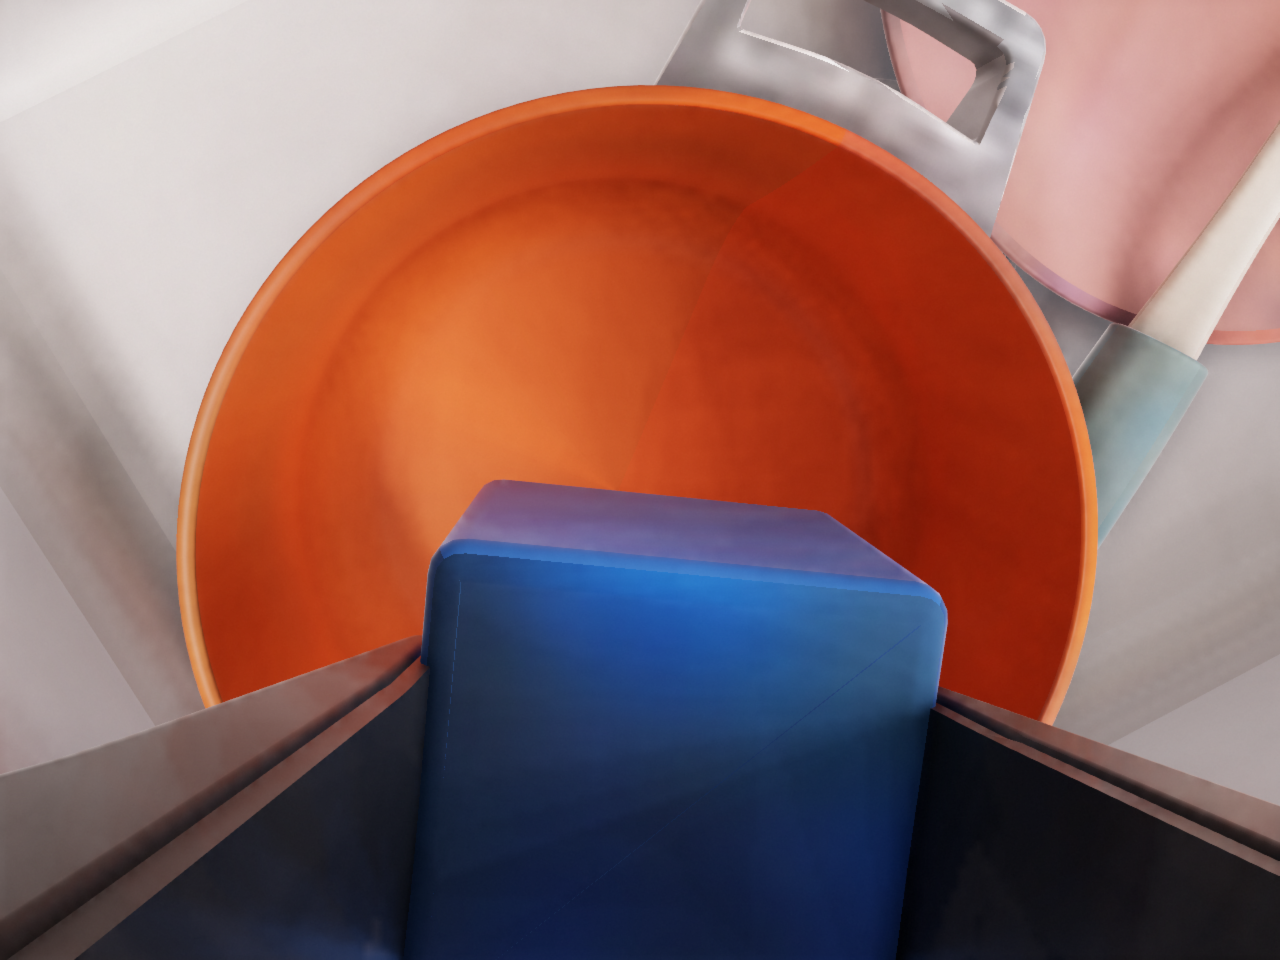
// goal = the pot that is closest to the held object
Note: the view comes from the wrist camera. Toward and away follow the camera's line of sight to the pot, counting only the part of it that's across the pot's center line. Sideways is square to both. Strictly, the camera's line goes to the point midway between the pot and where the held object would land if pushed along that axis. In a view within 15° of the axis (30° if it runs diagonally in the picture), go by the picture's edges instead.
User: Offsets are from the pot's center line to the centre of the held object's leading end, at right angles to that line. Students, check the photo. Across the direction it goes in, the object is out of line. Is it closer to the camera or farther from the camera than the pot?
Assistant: Farther
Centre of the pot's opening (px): [659, 569]
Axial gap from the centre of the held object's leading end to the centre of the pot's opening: 11 mm
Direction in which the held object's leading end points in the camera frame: [-0.05, -0.13, 0.99]
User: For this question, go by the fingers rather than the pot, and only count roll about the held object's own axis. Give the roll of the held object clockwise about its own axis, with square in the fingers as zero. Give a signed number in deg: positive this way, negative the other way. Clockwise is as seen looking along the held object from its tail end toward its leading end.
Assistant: 0
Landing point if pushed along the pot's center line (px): [627, 626]
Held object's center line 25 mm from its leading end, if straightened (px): [689, 805]
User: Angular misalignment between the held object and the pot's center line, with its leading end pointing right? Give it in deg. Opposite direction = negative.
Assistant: 3
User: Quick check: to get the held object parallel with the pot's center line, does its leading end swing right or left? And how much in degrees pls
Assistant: Left, 3°
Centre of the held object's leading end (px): [641, 665]
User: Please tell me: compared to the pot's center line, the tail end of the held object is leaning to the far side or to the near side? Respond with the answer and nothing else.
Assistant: Near side
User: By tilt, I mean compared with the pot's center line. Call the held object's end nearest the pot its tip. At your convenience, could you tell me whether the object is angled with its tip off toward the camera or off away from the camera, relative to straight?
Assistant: Away
